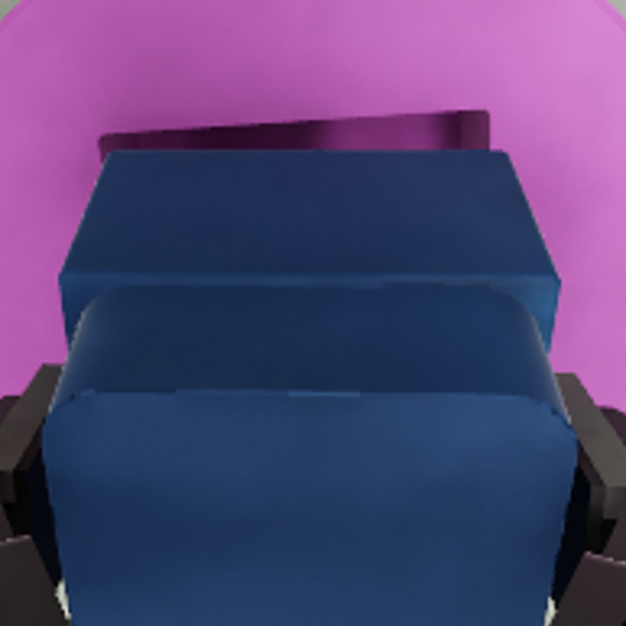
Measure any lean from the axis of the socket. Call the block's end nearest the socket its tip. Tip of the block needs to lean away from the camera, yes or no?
Yes
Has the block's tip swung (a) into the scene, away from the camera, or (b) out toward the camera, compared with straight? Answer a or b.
b
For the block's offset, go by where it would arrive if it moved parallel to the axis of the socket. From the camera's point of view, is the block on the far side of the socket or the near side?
The near side
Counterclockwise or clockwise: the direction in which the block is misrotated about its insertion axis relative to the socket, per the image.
clockwise
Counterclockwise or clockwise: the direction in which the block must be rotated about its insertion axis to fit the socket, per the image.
counterclockwise
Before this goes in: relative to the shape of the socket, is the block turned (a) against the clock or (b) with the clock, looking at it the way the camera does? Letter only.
b
